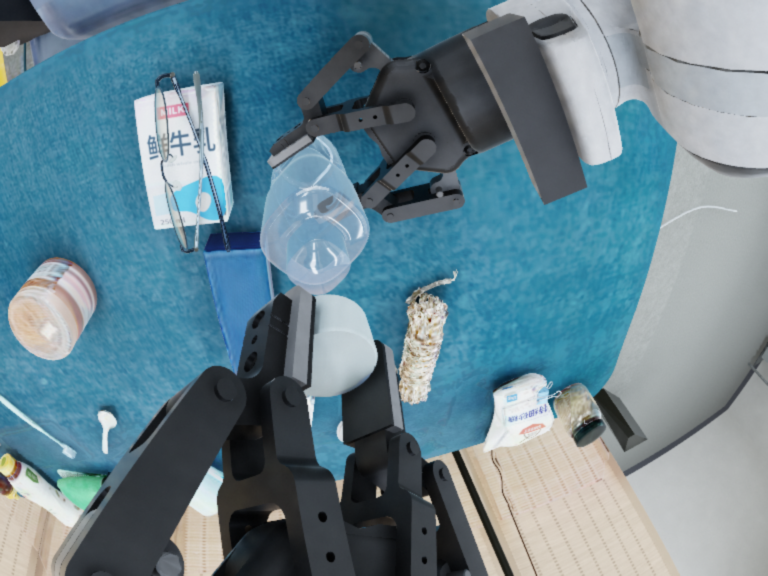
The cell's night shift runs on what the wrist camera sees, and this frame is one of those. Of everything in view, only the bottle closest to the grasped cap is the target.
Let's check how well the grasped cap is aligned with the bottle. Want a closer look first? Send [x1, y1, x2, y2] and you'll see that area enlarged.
[220, 200, 420, 400]
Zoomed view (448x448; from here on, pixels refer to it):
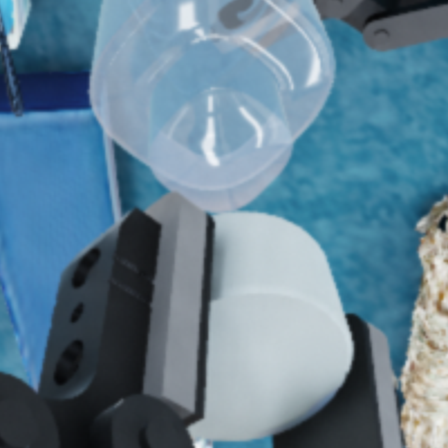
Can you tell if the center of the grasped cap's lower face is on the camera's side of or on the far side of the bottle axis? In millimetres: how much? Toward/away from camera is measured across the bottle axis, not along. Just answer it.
7.5 mm to the far side
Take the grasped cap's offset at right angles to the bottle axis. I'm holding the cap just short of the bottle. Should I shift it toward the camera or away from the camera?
I should shift it toward the camera.
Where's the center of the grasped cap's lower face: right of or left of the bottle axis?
Left
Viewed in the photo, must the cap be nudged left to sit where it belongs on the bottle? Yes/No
No
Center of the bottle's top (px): (221, 153)
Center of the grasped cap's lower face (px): (232, 295)
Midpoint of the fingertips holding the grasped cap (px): (244, 319)
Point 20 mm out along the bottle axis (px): (230, 212)
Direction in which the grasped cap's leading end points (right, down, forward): [-0.24, -0.57, 0.79]
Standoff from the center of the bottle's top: 33.4 mm
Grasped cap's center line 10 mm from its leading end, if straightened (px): (238, 335)
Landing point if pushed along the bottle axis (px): (216, 186)
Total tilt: 1°
